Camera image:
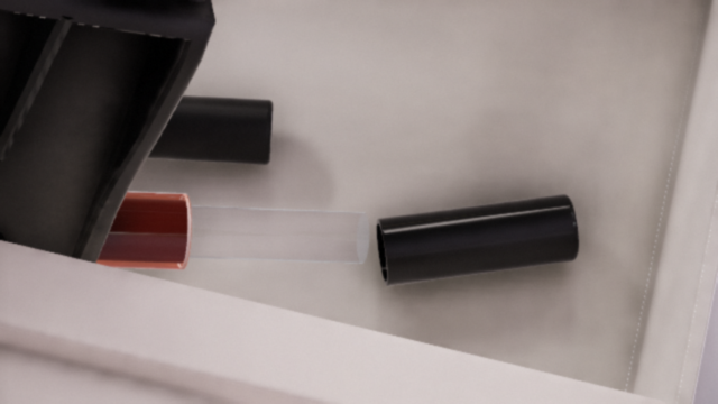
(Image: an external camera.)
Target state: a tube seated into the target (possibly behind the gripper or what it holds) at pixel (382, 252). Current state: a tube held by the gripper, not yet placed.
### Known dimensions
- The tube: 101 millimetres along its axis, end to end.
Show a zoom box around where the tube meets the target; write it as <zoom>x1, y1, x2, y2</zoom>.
<zoom>200, 140, 440, 380</zoom>
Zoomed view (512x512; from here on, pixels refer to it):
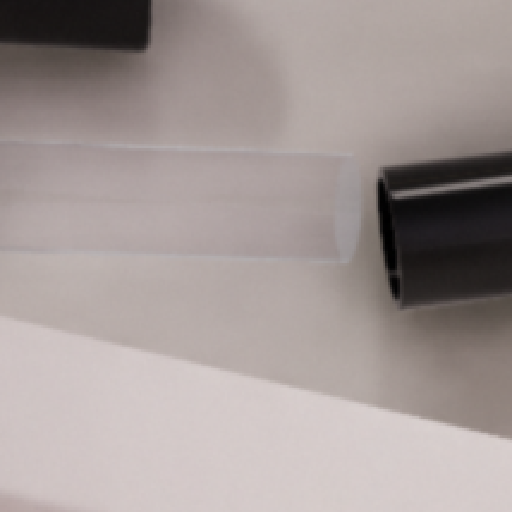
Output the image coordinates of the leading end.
(348, 208)
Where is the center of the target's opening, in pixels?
(388, 239)
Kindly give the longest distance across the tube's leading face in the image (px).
110 px
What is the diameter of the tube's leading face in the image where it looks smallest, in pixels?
28 px
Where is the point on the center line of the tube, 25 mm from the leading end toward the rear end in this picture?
(85, 198)
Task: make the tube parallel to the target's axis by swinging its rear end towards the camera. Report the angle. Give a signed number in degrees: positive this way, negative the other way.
-9
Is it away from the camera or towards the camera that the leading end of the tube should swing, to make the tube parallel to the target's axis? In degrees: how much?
Towards, 9°
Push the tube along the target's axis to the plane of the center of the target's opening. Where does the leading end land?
(386, 203)
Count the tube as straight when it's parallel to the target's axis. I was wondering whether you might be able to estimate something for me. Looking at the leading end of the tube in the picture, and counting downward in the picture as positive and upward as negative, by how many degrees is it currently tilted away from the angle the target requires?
+9°
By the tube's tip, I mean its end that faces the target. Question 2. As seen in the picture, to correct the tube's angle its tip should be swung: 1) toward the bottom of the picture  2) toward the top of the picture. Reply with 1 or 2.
2
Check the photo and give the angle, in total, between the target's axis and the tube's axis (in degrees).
13°
